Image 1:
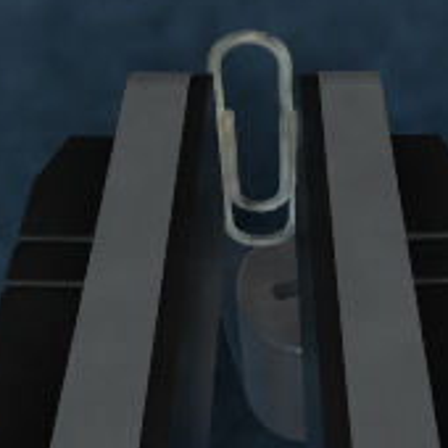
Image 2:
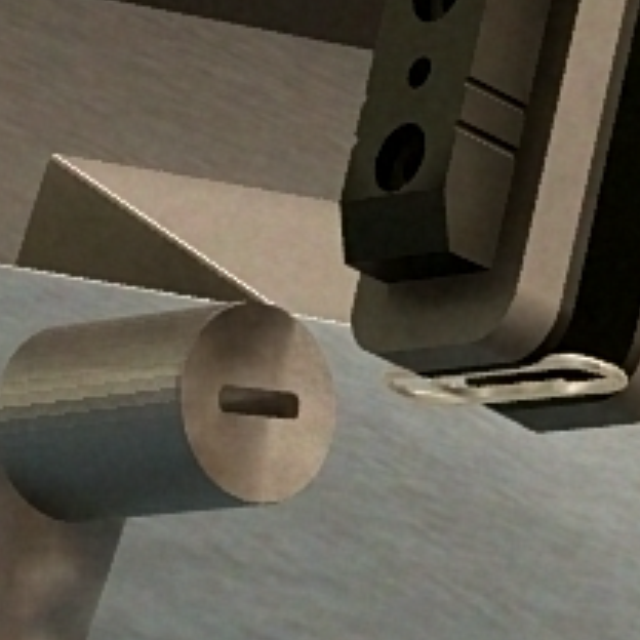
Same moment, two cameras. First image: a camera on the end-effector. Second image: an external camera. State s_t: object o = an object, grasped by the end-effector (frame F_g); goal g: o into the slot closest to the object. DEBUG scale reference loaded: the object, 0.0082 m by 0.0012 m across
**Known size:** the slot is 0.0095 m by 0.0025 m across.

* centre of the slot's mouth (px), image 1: (309, 284)
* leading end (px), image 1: (261, 244)
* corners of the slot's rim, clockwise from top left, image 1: (270, 285), (342, 267), (349, 282), (275, 301)
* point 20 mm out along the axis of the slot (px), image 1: (312, 177)
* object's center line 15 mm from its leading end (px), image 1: (258, 148)
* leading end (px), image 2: (394, 389)
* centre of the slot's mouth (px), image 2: (259, 402)
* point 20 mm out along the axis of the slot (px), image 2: (405, 386)
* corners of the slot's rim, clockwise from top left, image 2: (218, 384), (299, 393), (299, 420), (218, 411)
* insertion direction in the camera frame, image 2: [-0.70, 0.10, 0.71]
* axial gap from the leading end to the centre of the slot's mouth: 11.7 mm
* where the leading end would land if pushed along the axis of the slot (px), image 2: (309, 399)
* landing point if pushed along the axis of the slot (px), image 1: (265, 301)
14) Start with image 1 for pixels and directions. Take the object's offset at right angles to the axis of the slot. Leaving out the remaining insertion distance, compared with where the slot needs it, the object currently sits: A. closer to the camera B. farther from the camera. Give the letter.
A
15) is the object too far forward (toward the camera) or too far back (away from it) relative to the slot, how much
too far forward, 2.4 mm
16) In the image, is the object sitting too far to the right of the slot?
No
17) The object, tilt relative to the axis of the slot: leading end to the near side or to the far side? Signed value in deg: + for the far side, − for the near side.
-1
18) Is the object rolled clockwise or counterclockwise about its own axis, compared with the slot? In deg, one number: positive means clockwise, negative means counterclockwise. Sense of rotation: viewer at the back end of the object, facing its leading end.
15
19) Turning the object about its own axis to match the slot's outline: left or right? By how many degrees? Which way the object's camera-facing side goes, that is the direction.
right, 15°
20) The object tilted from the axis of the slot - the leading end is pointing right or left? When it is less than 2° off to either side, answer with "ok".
ok
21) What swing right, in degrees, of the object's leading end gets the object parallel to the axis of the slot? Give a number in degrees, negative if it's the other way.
1
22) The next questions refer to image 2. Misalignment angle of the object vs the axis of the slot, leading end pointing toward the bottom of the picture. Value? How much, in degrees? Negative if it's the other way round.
0
